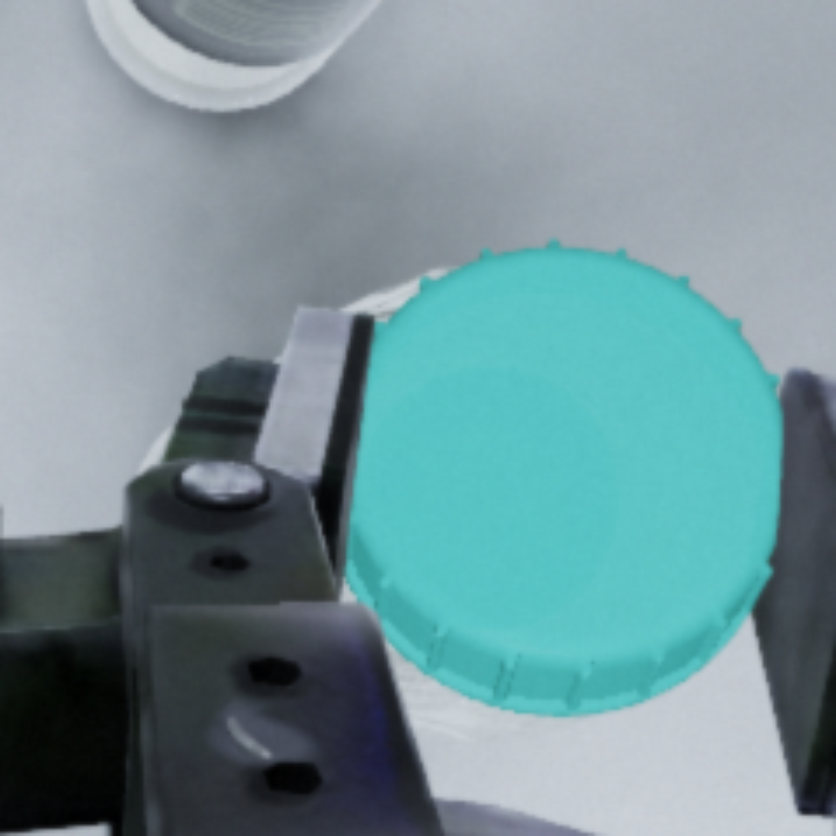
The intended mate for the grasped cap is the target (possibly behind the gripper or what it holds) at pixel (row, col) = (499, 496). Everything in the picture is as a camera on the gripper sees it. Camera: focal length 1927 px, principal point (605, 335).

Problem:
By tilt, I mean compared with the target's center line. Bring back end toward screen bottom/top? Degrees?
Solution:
Toward screen bottom, 20°

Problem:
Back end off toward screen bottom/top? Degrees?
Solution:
Toward screen top, 20°

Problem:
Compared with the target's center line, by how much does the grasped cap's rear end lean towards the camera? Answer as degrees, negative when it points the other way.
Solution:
10

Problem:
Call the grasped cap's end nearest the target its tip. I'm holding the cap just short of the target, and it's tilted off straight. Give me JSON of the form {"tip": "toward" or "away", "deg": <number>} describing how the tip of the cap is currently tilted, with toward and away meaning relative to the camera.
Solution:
{"tip": "away", "deg": 10}
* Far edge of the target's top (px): (716, 478)
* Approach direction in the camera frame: [-0.35, 0.11, 0.93]
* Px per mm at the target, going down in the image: 10.2
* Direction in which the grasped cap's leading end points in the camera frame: [-0.14, 0.44, 0.89]
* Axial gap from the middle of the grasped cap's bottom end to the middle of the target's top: 19 mm
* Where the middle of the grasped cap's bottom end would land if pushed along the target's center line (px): (491, 497)
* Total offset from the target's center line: 1 mm
